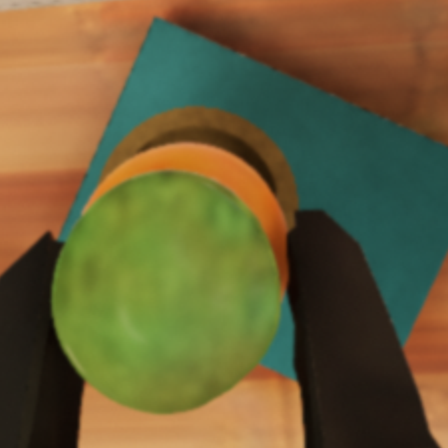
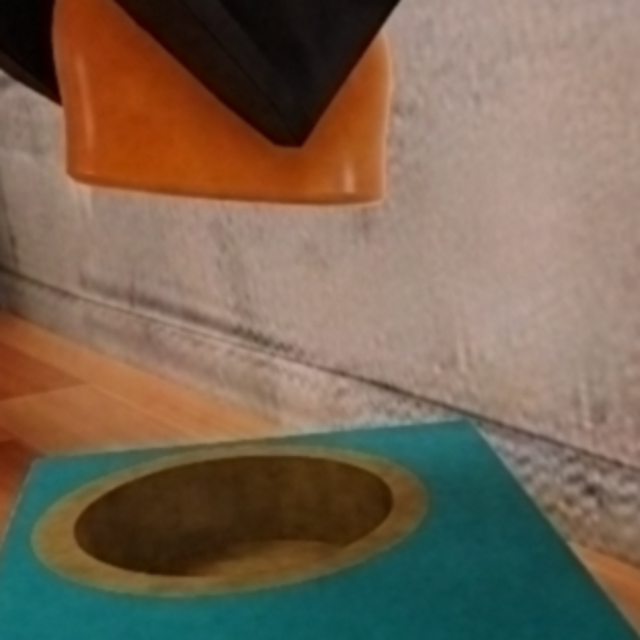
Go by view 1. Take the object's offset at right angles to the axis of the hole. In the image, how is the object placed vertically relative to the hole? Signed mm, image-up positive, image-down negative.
+4.0 mm

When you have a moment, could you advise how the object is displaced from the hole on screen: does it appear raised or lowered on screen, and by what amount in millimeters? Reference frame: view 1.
Raised, 4.0 mm

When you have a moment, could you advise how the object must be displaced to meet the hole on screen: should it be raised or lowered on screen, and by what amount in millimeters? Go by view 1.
Lowered, 4.0 mm

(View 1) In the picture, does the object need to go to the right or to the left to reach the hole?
It needs to go to the left.

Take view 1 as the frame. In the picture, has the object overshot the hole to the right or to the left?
It has overshot to the right.

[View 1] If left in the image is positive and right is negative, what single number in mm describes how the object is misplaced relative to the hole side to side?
-0.9 mm

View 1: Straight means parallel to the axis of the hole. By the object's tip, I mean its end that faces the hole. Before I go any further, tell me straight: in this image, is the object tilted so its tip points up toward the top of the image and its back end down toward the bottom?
No

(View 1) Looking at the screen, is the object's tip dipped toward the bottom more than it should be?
Yes

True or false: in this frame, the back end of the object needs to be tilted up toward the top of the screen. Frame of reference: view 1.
False
